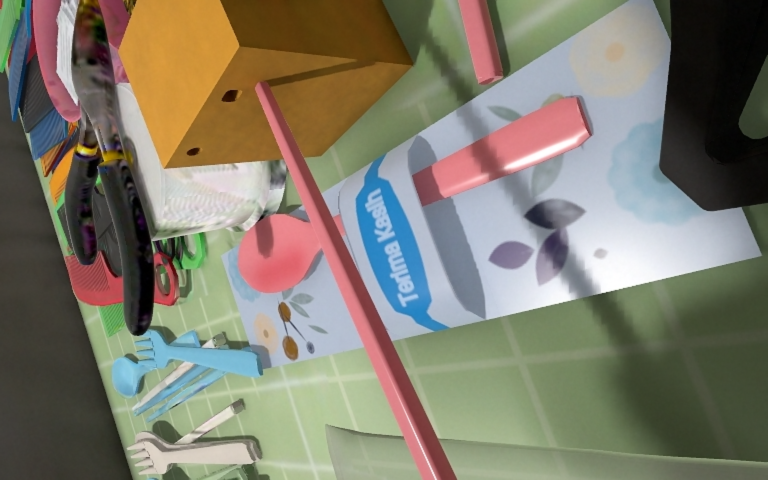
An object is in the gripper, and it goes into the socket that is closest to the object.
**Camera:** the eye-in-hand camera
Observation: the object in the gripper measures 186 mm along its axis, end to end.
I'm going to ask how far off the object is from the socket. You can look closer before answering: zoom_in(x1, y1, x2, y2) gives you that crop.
zoom_in(170, 40, 330, 200)
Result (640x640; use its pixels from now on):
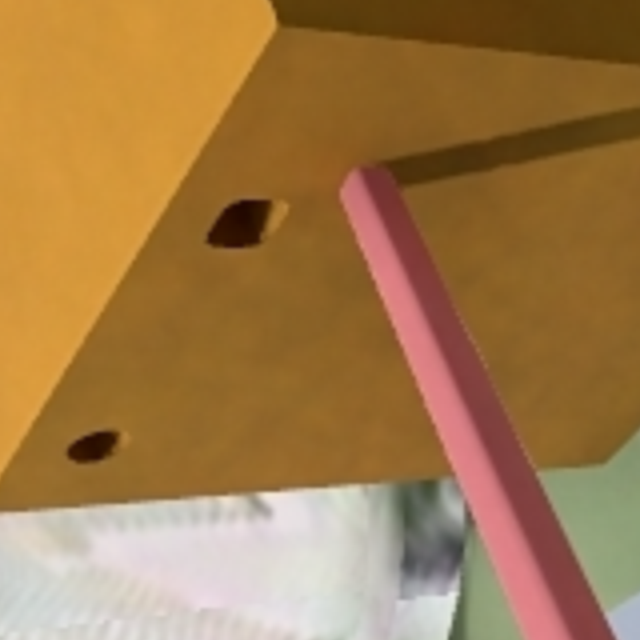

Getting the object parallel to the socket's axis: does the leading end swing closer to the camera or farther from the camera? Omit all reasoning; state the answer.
closer

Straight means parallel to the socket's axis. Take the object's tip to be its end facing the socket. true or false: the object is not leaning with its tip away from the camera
false
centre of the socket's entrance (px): (247,224)
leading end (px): (364,183)
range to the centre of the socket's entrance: 13.9 cm
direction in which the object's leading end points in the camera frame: [-0.42, -0.87, 0.26]
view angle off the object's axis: 54°

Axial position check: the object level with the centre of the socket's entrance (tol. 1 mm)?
yes
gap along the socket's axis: 0 mm
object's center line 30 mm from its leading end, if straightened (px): (541,587)
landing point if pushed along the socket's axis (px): (363,180)
